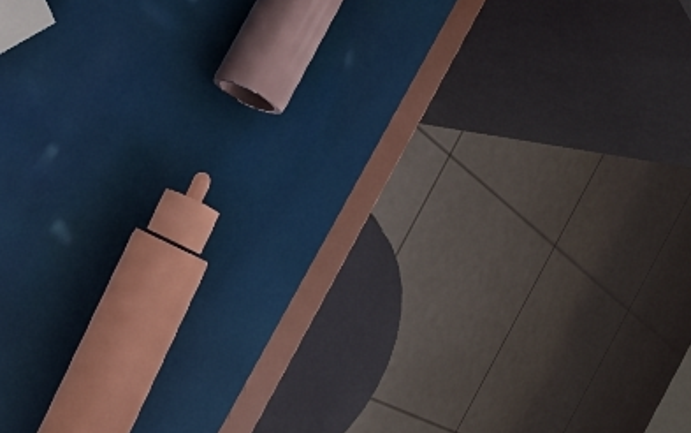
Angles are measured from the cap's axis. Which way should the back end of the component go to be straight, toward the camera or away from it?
Away from the camera, by 4°.
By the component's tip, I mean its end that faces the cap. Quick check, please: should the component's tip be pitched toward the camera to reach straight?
Yes
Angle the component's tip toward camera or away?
toward
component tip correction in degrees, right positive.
3
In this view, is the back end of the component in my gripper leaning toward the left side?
No
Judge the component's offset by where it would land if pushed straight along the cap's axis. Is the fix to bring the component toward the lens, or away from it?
Away from the lens, 4 mm.
